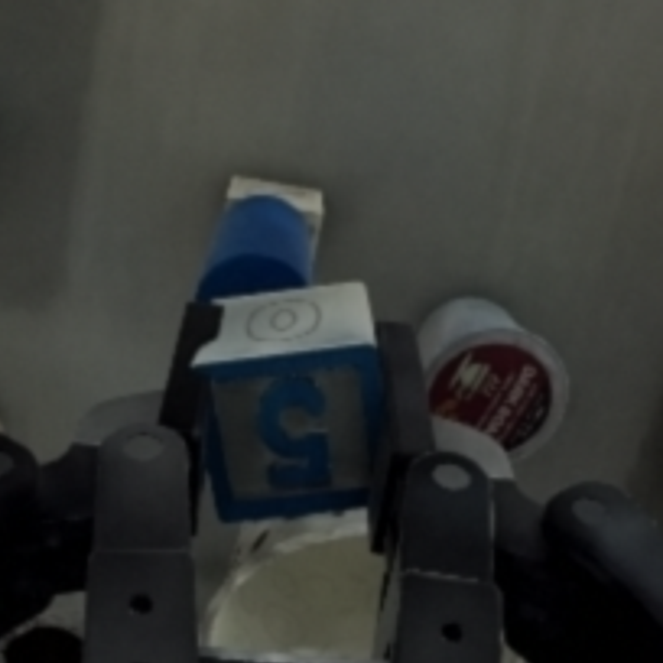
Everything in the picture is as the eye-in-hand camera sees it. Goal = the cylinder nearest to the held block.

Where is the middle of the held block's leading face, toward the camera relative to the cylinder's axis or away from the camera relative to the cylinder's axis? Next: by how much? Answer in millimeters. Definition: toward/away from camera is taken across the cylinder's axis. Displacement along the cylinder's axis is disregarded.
8.7 mm toward
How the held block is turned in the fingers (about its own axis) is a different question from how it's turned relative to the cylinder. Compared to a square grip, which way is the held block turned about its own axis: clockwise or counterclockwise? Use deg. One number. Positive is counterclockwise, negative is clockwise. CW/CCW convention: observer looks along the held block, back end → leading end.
13
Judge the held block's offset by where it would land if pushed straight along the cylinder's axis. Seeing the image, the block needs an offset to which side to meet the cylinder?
The left
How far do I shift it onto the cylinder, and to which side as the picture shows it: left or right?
9.7 mm to the left
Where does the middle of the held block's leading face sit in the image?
(295,363)
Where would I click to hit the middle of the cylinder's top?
(253,309)
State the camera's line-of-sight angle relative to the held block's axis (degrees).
25
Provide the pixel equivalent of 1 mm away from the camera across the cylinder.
3.8
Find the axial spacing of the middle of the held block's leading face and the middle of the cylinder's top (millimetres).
48.8
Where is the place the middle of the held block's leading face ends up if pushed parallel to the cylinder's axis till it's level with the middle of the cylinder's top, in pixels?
(295,278)
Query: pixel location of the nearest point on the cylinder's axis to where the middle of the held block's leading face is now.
(242,401)
